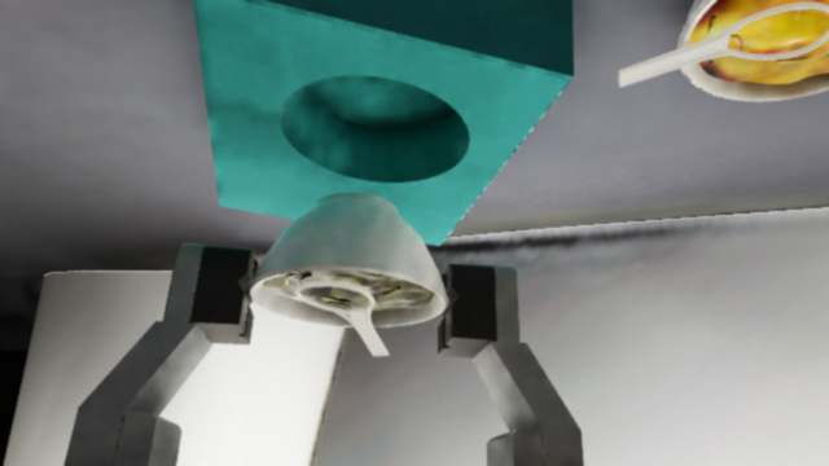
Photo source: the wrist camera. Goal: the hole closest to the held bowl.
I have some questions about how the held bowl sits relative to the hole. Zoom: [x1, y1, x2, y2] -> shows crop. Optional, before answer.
[130, 30, 510, 410]
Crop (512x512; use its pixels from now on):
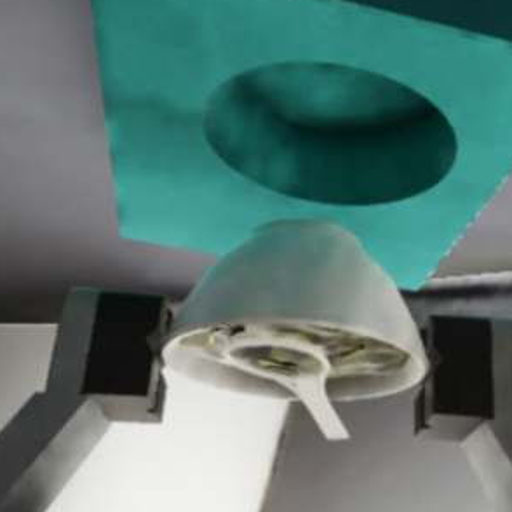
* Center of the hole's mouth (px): [329, 143]
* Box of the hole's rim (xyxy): [202, 61, 456, 205]
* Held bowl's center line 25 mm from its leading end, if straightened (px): [284, 386]
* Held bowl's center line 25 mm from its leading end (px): [293, 387]
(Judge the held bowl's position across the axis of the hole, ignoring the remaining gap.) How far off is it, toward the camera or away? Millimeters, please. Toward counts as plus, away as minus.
-10 mm
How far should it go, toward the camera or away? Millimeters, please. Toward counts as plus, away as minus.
+10 mm
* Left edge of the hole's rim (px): [201, 123]
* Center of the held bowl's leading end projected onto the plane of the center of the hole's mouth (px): [315, 173]
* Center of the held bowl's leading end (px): [305, 244]
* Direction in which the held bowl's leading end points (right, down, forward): [0.03, -0.92, 0.40]
